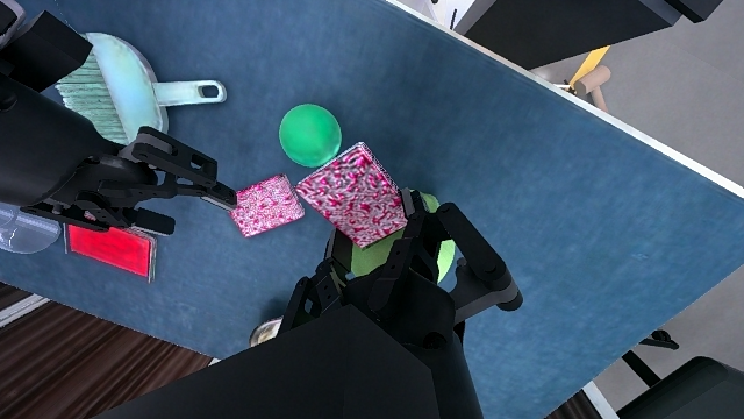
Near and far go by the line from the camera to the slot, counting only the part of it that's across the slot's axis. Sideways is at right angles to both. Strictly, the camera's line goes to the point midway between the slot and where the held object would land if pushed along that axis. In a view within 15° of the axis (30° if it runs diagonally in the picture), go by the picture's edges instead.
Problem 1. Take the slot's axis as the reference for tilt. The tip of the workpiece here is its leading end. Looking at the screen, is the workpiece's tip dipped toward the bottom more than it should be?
Yes

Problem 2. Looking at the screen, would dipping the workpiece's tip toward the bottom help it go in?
No

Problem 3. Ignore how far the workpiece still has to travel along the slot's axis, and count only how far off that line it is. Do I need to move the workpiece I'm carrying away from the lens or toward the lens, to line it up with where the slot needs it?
I need to move it away from the lens.

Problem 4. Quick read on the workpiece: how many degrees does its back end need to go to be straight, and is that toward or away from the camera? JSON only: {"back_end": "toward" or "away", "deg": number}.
{"back_end": "toward", "deg": 4}

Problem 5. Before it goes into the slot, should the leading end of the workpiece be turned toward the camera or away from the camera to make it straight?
away

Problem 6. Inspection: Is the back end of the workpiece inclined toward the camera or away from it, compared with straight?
The back end is inclined 4° away from the camera.

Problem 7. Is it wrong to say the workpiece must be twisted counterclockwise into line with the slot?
No

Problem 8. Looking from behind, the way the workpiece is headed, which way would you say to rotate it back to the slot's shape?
Counterclockwise.

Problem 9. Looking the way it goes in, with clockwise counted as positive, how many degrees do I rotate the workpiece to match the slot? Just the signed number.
-3
